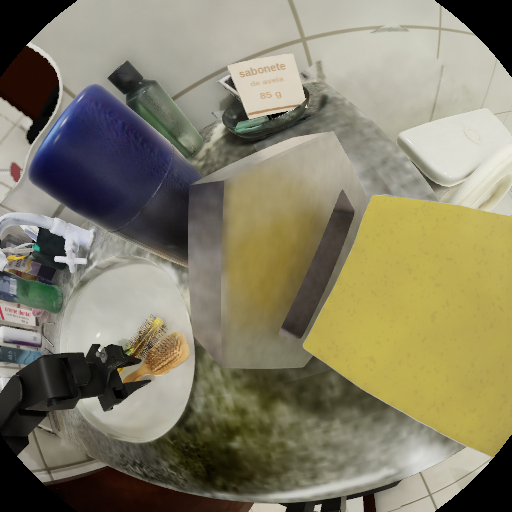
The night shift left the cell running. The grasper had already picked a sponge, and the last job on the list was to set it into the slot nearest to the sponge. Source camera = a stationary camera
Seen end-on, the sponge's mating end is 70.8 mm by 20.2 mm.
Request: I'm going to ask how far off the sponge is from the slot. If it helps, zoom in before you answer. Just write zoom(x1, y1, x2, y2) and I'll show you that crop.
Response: zoom(202, 150, 512, 460)
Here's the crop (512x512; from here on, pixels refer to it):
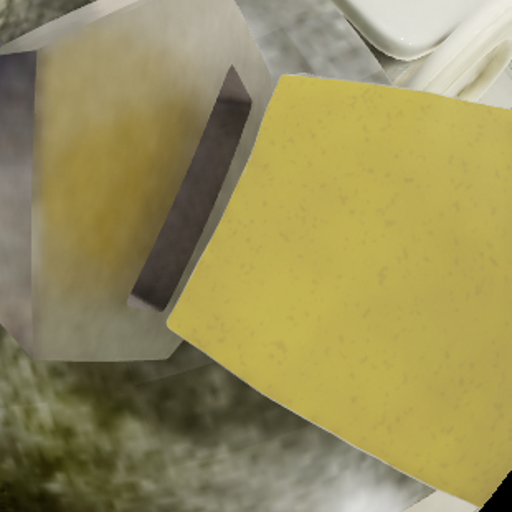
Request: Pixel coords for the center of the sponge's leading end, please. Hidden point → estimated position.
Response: x=244, y=205
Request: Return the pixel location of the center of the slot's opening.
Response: x=201, y=190
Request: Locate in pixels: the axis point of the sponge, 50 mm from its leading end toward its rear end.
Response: x=433, y=272
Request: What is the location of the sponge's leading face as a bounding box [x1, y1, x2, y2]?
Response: [159, 69, 297, 331]
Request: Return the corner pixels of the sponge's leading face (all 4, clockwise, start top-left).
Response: x=276, y=69, x=297, y=110, x=198, y=331, x=159, y=324
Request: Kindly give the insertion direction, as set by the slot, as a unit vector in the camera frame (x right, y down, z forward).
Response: [-0.64, -0.22, 0.74]
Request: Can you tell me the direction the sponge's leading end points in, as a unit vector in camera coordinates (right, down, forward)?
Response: [-0.55, -0.23, 0.80]
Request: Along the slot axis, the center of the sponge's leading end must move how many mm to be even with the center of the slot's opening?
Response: 13 mm
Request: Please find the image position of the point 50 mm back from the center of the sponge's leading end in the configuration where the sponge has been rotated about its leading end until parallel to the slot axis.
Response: x=432, y=264
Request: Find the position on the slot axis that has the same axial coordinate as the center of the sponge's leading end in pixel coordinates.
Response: x=244, y=203
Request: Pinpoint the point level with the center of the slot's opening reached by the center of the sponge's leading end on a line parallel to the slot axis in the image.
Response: x=201, y=192
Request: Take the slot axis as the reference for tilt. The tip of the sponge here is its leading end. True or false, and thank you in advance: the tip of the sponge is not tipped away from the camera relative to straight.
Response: False
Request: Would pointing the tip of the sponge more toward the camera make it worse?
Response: No
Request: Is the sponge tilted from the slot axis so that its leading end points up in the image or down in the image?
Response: Up
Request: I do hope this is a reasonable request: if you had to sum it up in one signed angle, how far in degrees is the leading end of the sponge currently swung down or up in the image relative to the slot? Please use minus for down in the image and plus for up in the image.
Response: +2°
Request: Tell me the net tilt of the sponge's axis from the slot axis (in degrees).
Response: 6°
